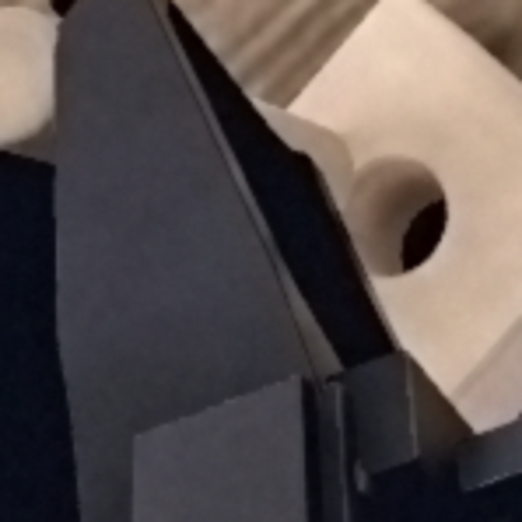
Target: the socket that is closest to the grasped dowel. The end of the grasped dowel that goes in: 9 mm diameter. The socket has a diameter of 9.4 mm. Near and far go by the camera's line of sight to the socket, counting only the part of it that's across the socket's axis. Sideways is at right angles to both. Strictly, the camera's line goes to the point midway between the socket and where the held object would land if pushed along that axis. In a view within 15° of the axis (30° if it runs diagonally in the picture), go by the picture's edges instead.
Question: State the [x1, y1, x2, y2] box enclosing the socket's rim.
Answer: [332, 156, 445, 276]
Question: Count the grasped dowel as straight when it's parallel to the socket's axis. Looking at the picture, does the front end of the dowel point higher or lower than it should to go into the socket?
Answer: higher
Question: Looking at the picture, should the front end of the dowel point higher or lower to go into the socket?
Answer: lower
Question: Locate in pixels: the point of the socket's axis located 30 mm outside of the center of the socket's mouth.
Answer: [231, 129]
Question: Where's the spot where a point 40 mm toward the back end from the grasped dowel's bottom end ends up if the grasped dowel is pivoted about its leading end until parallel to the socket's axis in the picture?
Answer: [63, 47]
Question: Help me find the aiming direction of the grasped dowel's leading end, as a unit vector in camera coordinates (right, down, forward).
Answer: [0.31, 0.25, 0.92]
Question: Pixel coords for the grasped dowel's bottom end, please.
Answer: [304, 178]
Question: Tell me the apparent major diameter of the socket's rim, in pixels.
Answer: 123 px
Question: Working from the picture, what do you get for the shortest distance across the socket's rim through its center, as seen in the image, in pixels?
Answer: 109 px
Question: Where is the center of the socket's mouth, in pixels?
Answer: [388, 215]
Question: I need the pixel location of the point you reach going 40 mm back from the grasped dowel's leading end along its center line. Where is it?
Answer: [67, 94]
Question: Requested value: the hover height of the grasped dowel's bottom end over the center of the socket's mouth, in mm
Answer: 4.6 mm
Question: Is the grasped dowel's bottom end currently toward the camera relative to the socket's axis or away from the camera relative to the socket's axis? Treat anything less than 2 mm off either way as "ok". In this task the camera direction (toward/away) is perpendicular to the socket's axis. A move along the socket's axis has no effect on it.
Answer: Away
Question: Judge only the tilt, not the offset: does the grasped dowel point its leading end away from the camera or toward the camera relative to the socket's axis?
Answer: Away
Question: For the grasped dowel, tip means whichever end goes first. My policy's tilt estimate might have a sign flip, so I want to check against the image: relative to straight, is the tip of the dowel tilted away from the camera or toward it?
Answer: The tip is tilted away from the camera.
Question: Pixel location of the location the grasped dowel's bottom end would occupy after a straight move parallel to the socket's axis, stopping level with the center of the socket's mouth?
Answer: [327, 190]
